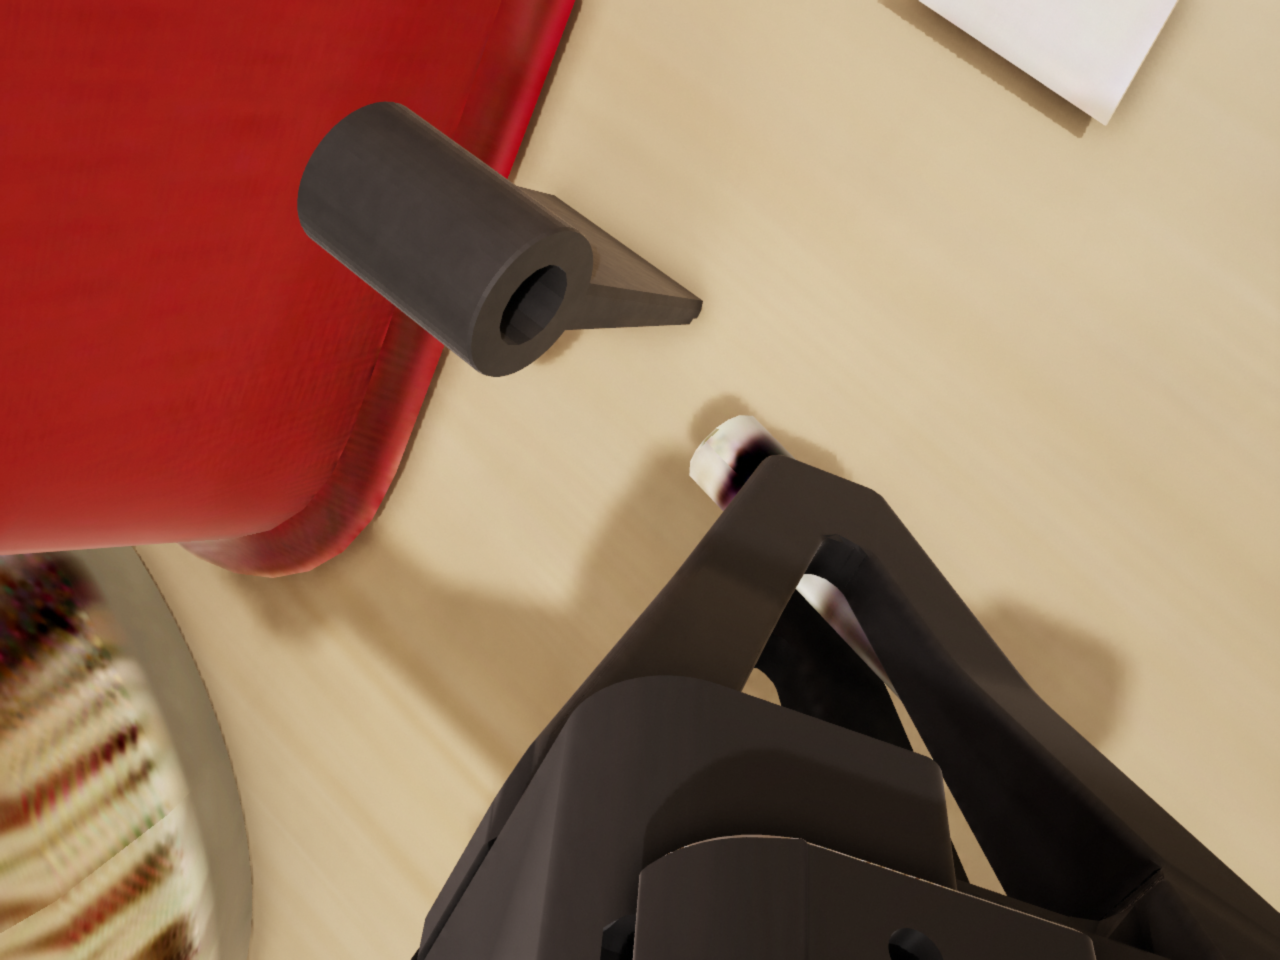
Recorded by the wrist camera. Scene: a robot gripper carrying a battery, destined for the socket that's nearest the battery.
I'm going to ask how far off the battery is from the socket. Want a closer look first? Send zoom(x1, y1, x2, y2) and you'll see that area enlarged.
zoom(350, 150, 820, 620)
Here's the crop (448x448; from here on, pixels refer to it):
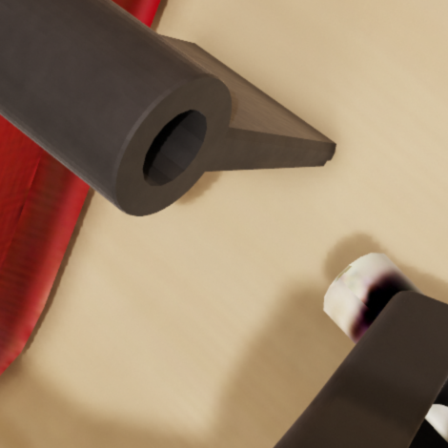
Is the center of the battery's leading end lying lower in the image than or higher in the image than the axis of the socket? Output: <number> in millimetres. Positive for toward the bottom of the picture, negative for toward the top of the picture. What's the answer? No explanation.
-0.3
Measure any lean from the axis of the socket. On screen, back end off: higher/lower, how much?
Lower, 8°
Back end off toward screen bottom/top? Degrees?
Toward screen bottom, 8°
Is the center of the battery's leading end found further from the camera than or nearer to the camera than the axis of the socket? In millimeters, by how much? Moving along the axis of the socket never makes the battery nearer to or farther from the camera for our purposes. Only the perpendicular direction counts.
2.0 mm nearer
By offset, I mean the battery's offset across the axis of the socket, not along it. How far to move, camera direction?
2.0 mm away from the camera.
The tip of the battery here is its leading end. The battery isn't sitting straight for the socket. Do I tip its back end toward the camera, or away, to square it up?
Away
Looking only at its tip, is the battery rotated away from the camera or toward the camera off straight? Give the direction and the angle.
Away from the camera, 2°
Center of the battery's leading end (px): [347, 275]
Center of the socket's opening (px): [175, 148]
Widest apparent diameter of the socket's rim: 90 px
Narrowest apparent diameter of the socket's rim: 44 px
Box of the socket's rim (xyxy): [142, 109, 207, 185]
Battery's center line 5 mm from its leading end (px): [373, 303]
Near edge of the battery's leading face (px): [334, 265]
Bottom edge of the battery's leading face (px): [318, 305]
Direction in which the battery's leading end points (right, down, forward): [-0.62, -0.68, 0.39]
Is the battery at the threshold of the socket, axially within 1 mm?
No
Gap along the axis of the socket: 31.4 mm
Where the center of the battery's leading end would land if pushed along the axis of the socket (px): [170, 142]
